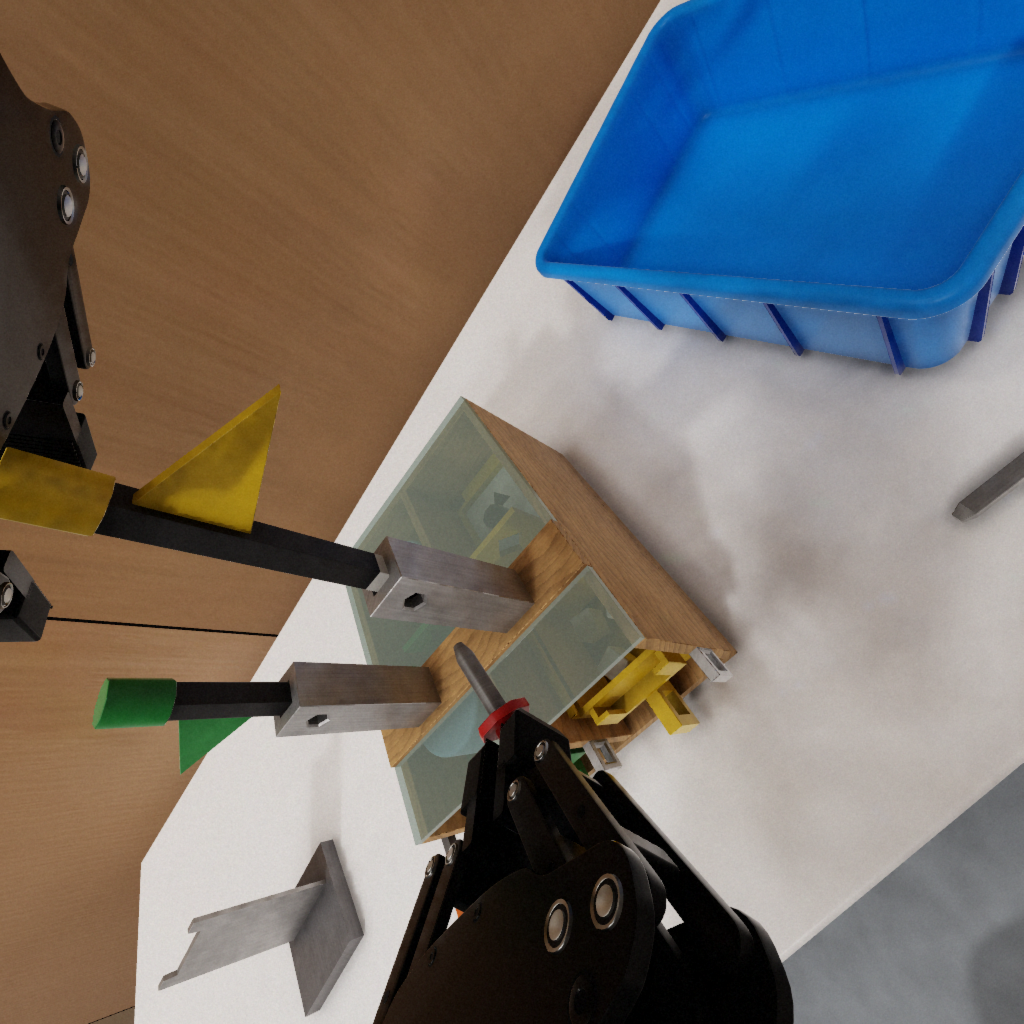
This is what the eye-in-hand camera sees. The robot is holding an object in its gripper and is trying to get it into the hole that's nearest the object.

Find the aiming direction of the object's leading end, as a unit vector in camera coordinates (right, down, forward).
[-0.55, -0.62, 0.56]
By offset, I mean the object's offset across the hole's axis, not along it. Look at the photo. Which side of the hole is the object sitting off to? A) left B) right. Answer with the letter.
B
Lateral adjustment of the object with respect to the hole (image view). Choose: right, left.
Left
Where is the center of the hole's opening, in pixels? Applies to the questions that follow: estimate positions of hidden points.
(414, 602)
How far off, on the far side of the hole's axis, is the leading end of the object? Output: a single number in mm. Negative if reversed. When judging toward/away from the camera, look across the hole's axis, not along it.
3
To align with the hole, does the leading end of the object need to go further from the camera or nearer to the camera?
Nearer
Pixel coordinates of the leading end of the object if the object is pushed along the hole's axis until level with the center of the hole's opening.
(437, 598)
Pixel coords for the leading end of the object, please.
(457, 644)
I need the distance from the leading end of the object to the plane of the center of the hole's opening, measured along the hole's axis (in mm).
20
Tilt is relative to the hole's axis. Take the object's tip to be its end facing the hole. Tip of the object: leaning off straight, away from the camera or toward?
Toward
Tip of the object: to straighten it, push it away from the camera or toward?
Away
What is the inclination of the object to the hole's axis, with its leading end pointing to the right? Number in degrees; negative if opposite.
-8
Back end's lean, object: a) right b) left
a
